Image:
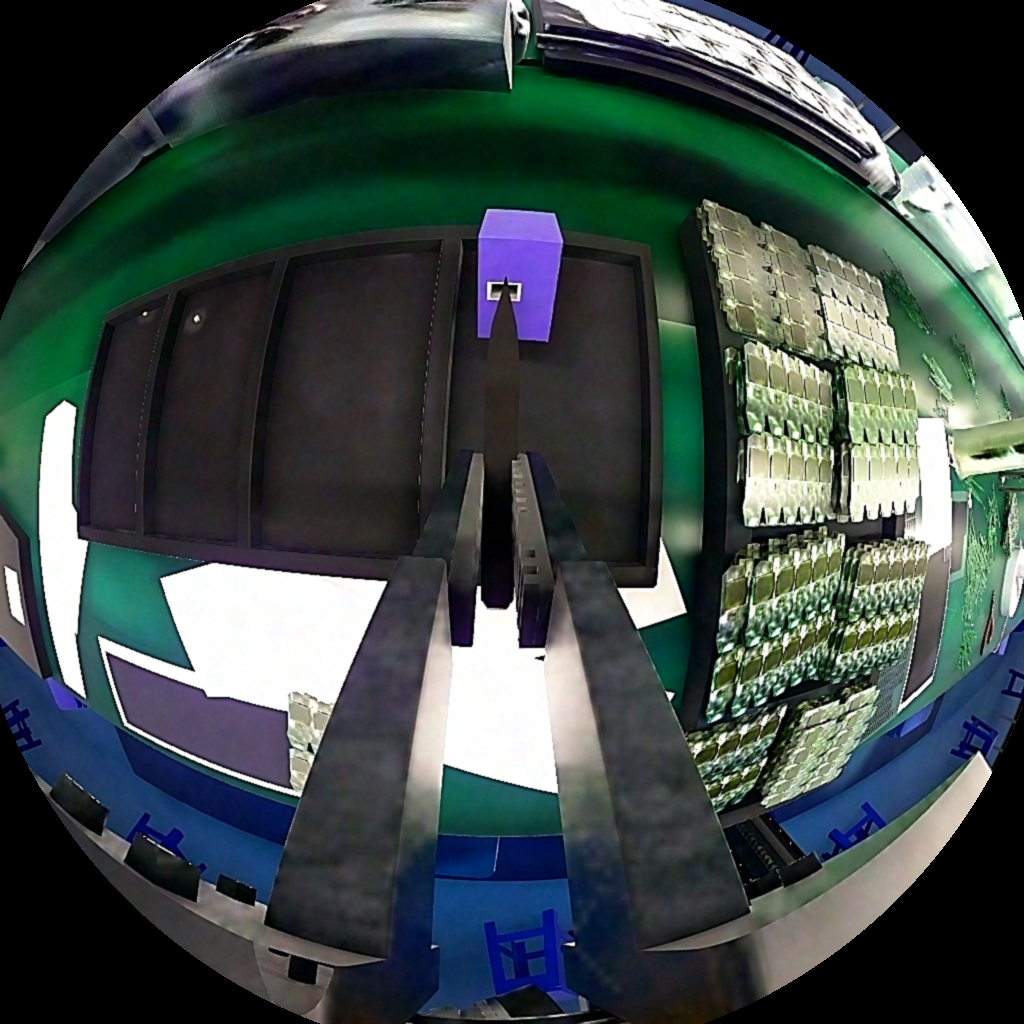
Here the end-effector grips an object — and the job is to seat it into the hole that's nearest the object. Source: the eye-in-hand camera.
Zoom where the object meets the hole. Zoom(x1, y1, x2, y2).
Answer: zoom(460, 220, 560, 320)
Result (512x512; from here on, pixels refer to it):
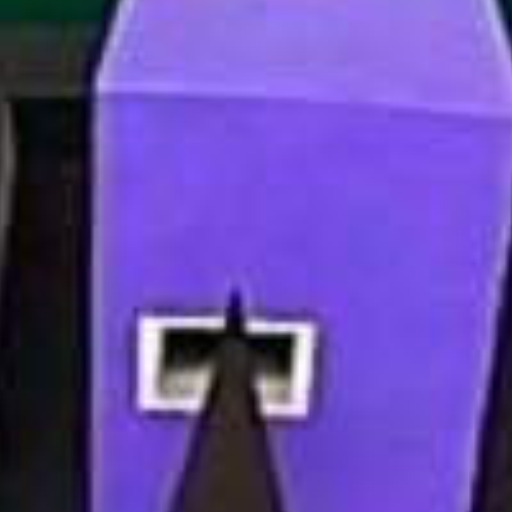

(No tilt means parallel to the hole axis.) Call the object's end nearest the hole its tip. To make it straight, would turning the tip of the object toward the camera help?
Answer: No

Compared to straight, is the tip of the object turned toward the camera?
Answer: Yes
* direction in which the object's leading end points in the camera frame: [0.02, -0.91, 0.41]
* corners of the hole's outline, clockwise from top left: (157, 326), (297, 333), (291, 406), (155, 400)
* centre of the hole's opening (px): (225, 366)
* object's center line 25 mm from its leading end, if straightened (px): (223, 452)
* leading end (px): (235, 298)

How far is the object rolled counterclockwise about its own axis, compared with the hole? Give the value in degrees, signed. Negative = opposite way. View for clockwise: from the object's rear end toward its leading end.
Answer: -1
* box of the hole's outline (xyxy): [155, 326, 297, 406]
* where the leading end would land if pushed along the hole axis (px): (236, 284)
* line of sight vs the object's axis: 30 deg

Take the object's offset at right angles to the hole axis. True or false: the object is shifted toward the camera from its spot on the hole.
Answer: True

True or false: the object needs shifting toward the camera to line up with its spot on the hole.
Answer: False

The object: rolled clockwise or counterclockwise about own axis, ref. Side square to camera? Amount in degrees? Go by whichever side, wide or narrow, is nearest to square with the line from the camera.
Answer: clockwise, 1 deg
